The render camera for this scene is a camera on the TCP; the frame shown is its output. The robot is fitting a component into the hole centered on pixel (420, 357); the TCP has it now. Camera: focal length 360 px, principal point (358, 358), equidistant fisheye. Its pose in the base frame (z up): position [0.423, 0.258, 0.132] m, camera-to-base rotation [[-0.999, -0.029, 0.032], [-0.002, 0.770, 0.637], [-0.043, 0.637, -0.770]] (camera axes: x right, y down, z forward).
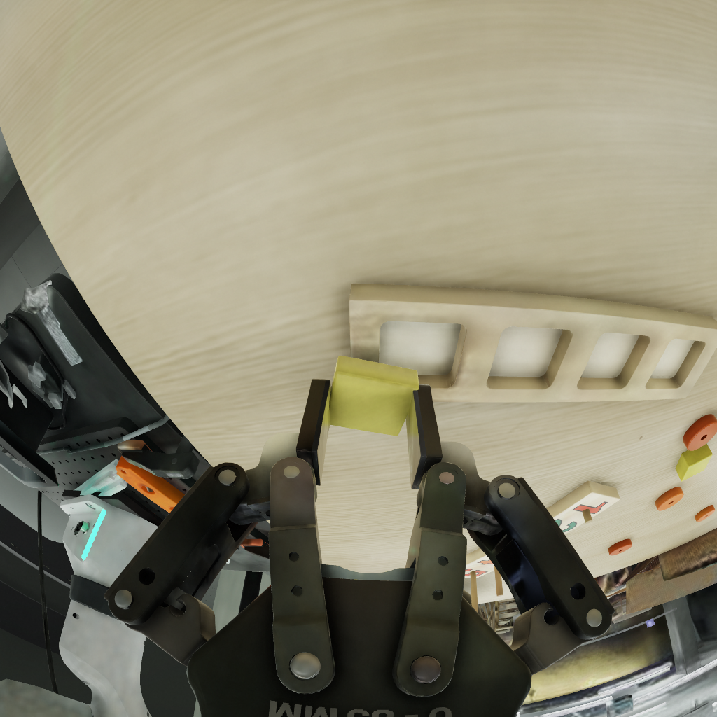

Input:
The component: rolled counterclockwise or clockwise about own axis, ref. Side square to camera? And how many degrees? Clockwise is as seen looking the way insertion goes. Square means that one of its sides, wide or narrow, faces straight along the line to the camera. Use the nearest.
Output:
12° clockwise
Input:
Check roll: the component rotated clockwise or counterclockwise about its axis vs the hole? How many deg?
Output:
12° clockwise
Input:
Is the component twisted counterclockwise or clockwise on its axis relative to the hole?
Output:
Clockwise
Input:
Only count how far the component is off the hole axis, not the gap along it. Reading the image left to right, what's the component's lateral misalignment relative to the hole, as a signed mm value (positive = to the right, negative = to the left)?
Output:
-21.6 mm
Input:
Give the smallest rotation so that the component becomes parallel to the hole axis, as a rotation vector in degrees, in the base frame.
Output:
[-1, 0, 0]
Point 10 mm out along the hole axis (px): (422, 373)
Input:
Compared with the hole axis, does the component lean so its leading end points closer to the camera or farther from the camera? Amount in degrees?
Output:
1° farther
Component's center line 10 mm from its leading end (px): (369, 406)
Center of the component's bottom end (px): (370, 388)
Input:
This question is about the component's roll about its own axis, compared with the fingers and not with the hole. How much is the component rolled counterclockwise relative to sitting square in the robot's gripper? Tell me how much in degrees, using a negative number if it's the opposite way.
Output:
-10
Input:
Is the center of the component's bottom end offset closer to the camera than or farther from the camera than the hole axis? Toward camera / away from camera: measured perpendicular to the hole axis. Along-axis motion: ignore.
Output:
Farther
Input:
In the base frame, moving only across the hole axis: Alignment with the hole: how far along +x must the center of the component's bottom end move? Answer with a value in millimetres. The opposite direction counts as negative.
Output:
-20.9
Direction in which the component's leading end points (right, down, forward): [0.05, -0.62, 0.78]
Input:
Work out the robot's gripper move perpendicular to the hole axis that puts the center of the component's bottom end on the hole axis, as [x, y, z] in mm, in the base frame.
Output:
[-20.9, -7.5, 0.0]
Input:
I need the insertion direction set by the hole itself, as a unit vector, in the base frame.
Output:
[0.00, 0.00, -1.00]
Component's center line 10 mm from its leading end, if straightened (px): (369, 406)
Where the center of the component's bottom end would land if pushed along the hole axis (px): (370, 369)
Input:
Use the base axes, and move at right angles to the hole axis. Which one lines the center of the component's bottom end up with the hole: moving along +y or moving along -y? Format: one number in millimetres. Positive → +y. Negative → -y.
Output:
-7.5
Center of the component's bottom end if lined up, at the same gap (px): (422, 376)
